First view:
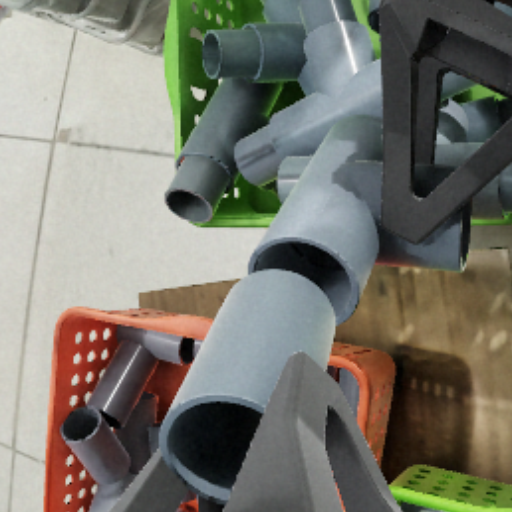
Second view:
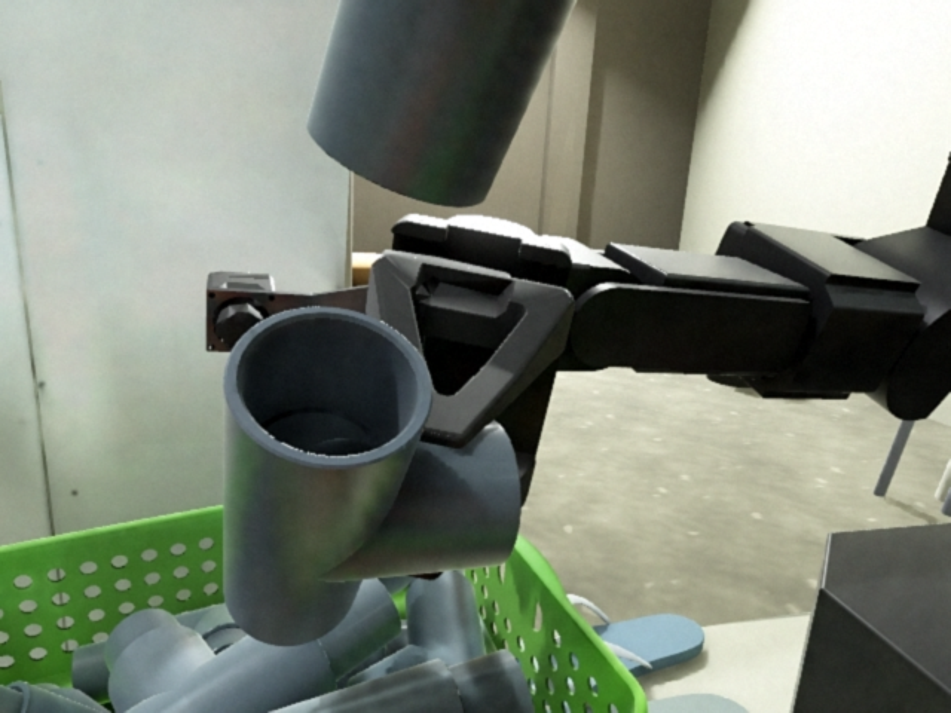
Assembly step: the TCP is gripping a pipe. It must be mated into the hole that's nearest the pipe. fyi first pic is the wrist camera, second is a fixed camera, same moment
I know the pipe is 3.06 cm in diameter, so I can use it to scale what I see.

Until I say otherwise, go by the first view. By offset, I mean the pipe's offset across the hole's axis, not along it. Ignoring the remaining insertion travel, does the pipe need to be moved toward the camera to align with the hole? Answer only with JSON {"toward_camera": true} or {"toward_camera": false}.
{"toward_camera": false}
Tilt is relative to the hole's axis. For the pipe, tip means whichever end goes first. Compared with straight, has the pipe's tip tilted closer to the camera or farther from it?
Farther from the camera.
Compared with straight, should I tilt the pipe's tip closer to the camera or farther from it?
Closer to the camera.
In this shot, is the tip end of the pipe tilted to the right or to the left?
It's tilted to the left.
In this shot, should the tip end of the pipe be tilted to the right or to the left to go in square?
It should be tilted to the right.
